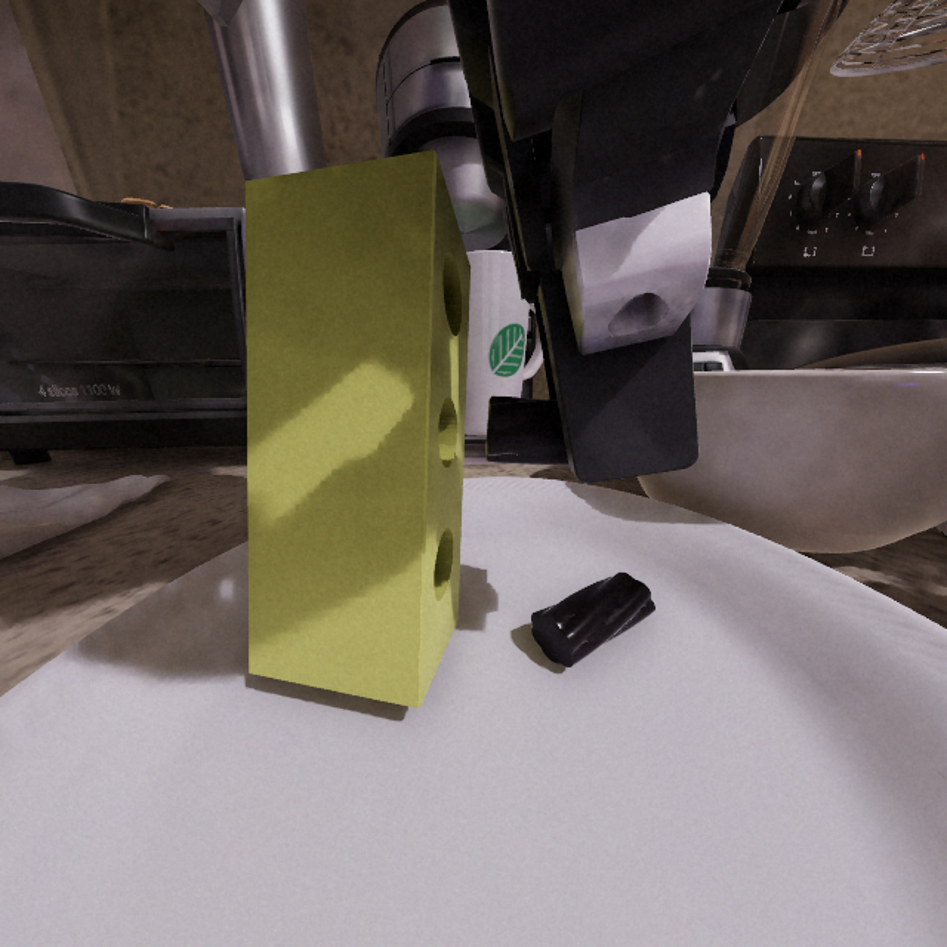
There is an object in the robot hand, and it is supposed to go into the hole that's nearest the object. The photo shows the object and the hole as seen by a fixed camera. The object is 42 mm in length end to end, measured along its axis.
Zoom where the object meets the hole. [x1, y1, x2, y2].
[410, 350, 590, 530]
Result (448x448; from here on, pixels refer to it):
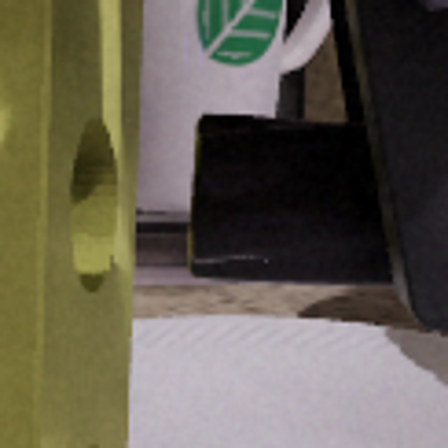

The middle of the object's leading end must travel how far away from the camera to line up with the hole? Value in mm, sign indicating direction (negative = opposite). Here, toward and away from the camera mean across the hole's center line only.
1.3

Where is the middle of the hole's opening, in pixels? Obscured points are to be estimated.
(97, 207)

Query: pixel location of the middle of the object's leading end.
(185, 196)

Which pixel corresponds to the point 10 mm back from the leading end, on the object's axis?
(285, 201)

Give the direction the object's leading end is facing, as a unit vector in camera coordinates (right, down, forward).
[-0.99, -0.07, 0.13]

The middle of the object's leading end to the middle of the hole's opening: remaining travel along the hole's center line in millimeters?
9.7 mm

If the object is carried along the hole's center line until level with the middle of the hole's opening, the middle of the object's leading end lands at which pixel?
(93, 194)

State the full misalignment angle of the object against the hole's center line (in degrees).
3

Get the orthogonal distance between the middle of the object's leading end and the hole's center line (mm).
1.8
